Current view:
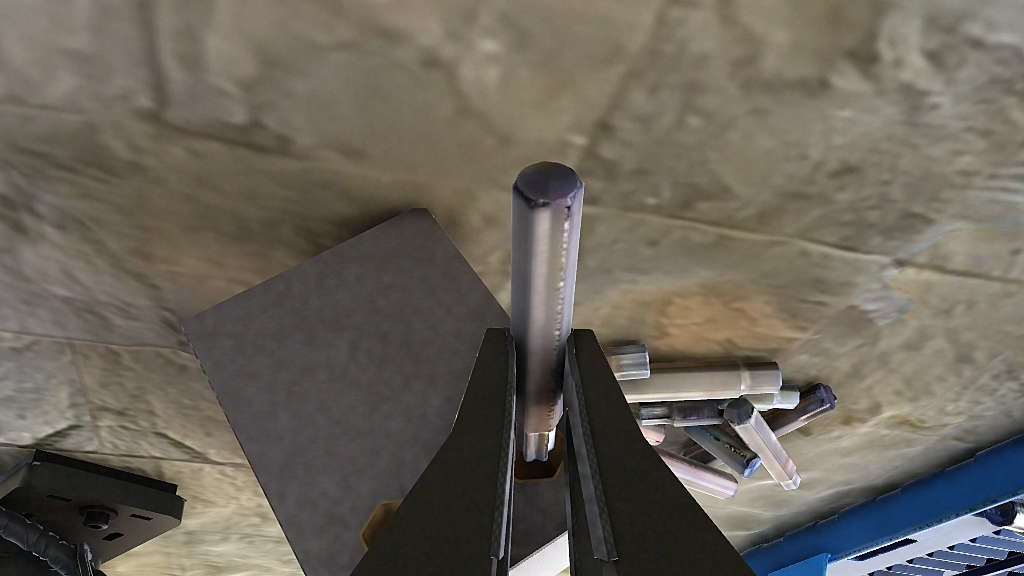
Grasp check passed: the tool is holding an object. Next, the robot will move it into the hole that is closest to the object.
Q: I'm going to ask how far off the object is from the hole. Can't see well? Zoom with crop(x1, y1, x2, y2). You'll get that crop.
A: crop(420, 300, 640, 520)
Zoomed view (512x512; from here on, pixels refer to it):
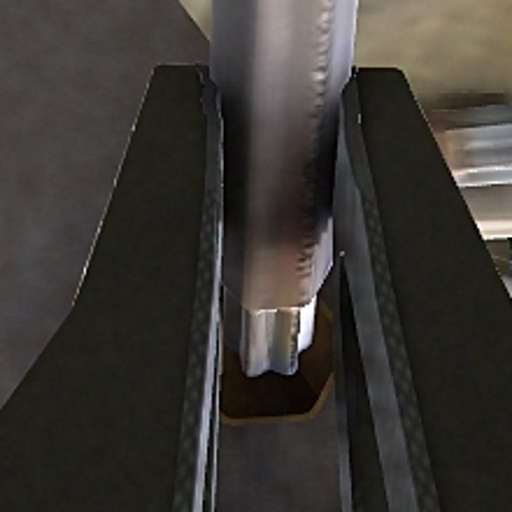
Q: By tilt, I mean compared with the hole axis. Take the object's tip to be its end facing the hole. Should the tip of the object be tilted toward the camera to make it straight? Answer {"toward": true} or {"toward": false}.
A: {"toward": false}
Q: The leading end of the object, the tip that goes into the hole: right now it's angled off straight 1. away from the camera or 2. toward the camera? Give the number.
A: 2
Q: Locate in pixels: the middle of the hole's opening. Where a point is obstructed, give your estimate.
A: [264, 349]
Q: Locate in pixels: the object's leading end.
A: [267, 344]
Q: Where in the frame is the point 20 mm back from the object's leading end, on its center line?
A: [273, 217]
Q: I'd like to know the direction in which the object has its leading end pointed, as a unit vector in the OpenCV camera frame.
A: [-0.01, 0.68, 0.73]
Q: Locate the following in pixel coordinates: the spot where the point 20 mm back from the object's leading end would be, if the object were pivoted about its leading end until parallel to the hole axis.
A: [270, 249]
